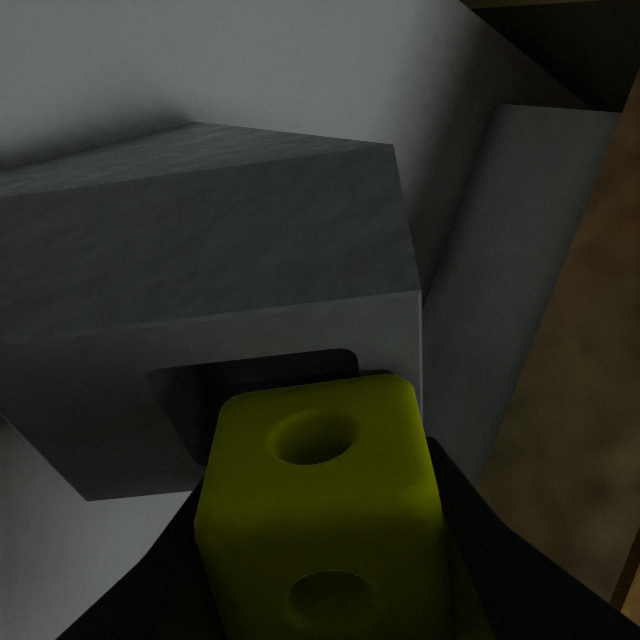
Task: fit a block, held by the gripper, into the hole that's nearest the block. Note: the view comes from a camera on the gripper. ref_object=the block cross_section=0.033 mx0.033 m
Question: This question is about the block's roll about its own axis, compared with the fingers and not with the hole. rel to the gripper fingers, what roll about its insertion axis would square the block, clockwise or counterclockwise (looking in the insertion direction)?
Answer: clockwise
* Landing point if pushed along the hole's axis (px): (326, 424)
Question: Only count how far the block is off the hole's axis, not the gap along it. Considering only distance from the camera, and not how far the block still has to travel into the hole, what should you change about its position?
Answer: Move it closer to the camera
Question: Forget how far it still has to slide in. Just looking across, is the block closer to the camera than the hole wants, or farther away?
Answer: farther away
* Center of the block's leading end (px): (328, 453)
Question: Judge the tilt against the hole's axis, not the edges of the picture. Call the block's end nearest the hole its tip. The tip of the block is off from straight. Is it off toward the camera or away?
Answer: away
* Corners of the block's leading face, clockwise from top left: (221, 391), (407, 365), (423, 508), (258, 528)
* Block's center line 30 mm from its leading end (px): (330, 587)
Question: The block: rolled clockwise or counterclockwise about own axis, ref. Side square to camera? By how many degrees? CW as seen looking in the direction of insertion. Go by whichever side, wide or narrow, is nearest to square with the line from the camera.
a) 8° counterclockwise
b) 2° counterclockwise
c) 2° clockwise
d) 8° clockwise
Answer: a
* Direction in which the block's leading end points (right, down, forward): [0.00, -0.45, 0.89]
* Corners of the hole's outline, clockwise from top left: (139, 370), (355, 346), (370, 450), (198, 468)
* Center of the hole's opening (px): (267, 414)
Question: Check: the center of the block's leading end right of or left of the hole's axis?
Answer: Right
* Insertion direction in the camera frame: [-0.05, -0.77, 0.63]
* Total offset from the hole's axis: 0.0116 m
